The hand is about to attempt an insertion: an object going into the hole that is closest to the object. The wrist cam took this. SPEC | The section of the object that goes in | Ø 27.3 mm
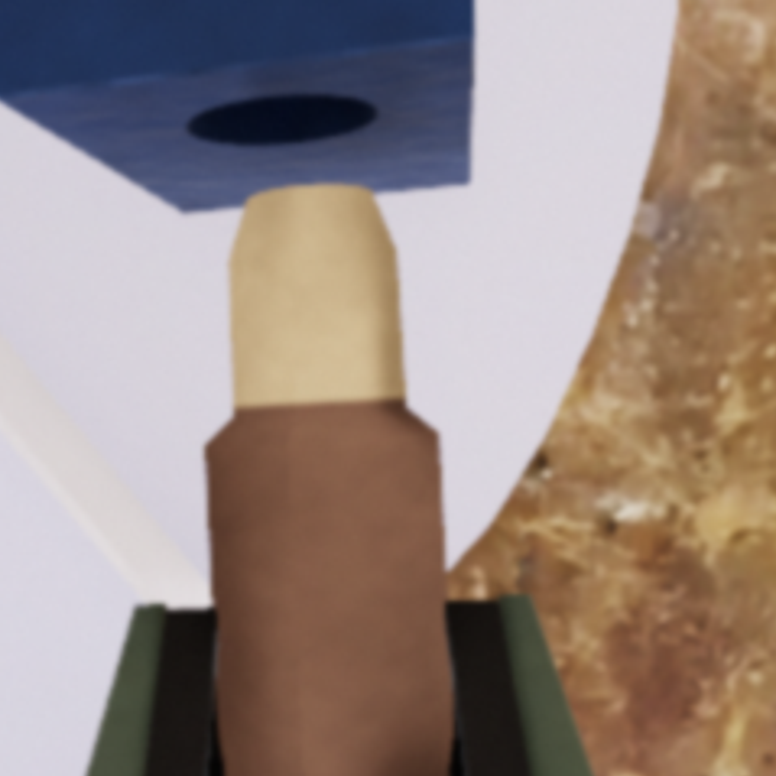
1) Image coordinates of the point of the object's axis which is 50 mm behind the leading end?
(326, 542)

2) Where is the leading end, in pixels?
(309, 191)

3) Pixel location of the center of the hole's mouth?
(282, 122)

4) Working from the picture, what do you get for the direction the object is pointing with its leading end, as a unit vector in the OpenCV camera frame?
[-0.06, -0.99, -0.10]

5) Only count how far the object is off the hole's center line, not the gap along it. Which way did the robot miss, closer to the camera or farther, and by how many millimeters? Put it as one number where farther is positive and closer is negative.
-9 mm

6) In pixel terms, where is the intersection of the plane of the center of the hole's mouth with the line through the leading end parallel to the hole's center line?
(303, 105)

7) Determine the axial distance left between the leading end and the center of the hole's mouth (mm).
12 mm
